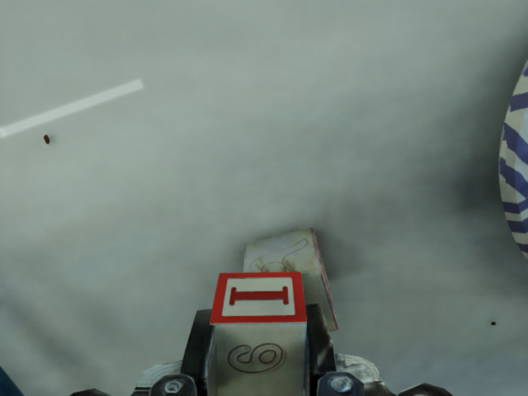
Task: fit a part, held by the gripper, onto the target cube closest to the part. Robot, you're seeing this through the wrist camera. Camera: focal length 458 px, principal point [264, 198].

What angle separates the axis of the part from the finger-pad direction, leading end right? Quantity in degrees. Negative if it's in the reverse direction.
0

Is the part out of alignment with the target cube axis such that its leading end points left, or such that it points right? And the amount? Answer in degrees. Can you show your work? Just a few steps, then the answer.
Leading end at [260, 307]
20 mm back along its center line: [259, 342]
If it were straight, that would be at [260, 346]
The difference has a component of 0.2 px left
At about 3.0 px/mm, that's 0.2 / 3.0 = 0.1 mm
Its rear end leans asin(0.1 / 20) = 0° that way
Answer: 0°

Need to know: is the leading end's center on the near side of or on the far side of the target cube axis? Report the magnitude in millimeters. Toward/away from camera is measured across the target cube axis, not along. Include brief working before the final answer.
Leading end at [260, 307], target cube at [291, 310]
Gap along the axis ≈ 2.4 mm
Pushed straight on, it lands at [260, 303]
Its miss has a component of 8.9 px to the near side
Scale that way ≈ 2.08 px/mm
Offset = 8.9 / 2.08 = 4.3 mm
Answer: 4.3 mm to the near side

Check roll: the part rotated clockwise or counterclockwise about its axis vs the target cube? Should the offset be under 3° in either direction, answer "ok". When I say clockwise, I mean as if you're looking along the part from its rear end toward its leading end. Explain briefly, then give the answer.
Across its leading end, its midline runs from [220, 307] to [299, 307]
Matched to the target cube, that would run from [222, 316] to [298, 297]
So it's rolled about 17° clockwise
Answer: Clockwise

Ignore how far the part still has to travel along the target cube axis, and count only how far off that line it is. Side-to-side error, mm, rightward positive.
-11.9 mm

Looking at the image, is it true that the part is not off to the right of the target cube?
Yes

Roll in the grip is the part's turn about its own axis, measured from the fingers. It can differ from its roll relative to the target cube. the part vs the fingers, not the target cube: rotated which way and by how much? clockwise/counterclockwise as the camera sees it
clockwise, 2°

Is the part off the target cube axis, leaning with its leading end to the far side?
Yes

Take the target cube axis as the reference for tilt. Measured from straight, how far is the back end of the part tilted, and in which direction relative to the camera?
5°, toward the camera
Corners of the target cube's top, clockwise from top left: [241, 288], [321, 269], [339, 331], [265, 347]
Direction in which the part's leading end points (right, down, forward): [0.00, -0.37, 0.93]
